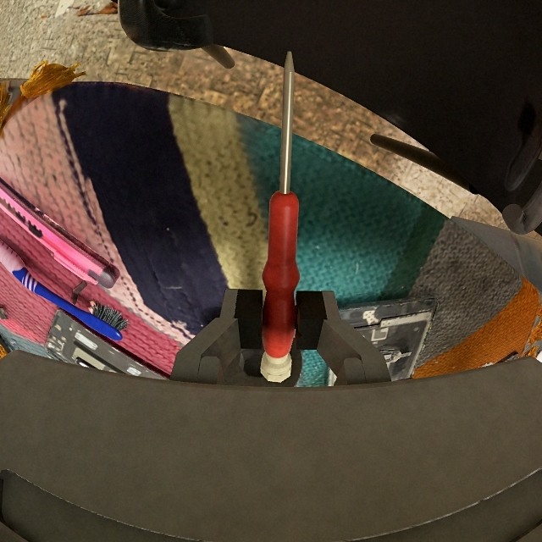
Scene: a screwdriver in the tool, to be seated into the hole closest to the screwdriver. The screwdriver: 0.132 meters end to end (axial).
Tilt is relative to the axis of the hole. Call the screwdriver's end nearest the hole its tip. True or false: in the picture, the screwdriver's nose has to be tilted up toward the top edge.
True

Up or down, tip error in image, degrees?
Down 20°

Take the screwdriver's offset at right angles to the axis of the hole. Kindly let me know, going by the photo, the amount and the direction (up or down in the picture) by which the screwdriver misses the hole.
Down, 6.3 mm

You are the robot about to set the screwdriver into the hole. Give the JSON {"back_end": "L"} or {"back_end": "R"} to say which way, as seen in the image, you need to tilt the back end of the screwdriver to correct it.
{"back_end": "L"}

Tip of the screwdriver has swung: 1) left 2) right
1

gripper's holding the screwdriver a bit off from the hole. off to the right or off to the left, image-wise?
to the right

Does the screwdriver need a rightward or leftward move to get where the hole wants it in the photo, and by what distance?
Leftward, 10.3 mm

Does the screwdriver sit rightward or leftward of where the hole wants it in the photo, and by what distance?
Rightward, 10.3 mm
